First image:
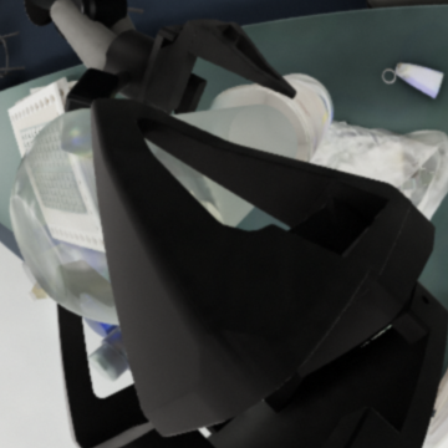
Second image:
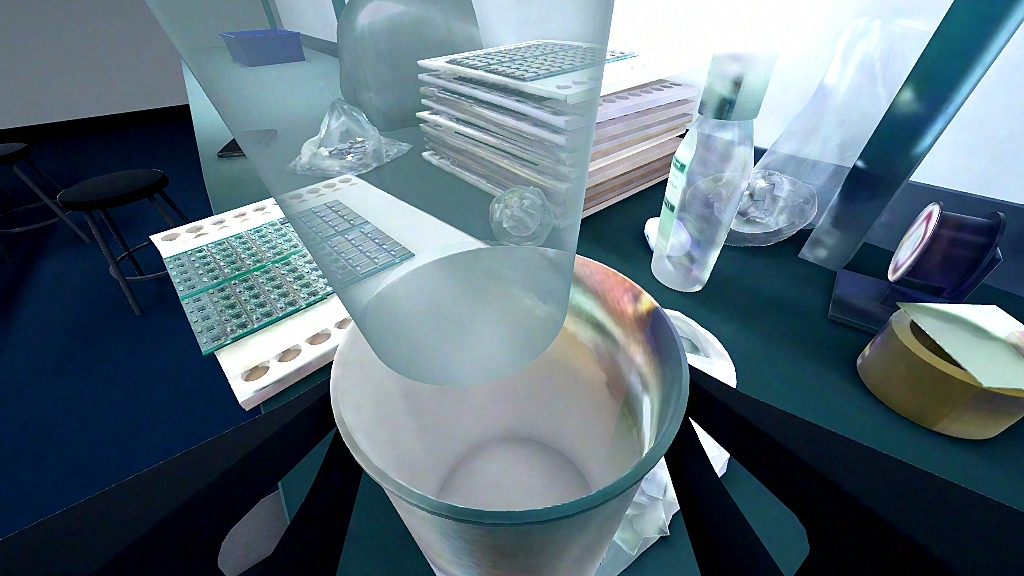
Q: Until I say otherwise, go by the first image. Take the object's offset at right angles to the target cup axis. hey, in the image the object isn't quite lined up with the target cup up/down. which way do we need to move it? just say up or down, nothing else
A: down

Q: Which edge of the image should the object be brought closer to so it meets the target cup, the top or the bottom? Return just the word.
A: bottom

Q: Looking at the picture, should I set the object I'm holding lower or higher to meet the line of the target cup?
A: lower

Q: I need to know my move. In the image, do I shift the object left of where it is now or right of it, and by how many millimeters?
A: Left of it, 10.4 mm

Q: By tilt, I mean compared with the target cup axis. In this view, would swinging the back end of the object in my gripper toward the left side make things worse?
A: Yes

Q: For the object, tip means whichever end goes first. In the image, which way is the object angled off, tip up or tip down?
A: Tip down

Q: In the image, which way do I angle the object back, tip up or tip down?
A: Tip up

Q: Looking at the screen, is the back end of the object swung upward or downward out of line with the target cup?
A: upward
